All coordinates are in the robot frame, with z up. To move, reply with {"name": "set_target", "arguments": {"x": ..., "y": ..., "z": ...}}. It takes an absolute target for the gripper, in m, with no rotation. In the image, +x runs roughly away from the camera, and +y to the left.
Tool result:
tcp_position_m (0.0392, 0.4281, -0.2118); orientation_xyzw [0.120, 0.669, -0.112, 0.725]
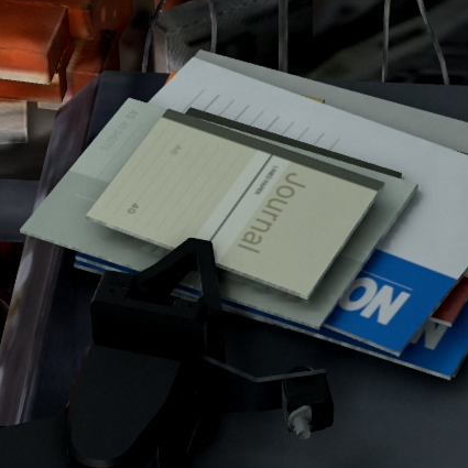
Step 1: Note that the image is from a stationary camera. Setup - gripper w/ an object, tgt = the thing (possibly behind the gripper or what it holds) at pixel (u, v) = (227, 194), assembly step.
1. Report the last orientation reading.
[0.120, 0.669, -0.112, 0.725]
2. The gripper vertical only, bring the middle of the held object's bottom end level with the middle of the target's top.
{"name": "set_target", "arguments": {"x": 0.0392, "y": 0.4281, "z": -0.2255}}
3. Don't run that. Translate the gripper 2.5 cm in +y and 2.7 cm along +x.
{"name": "set_target", "arguments": {"x": 0.0662, "y": 0.4531, "z": -0.2118}}
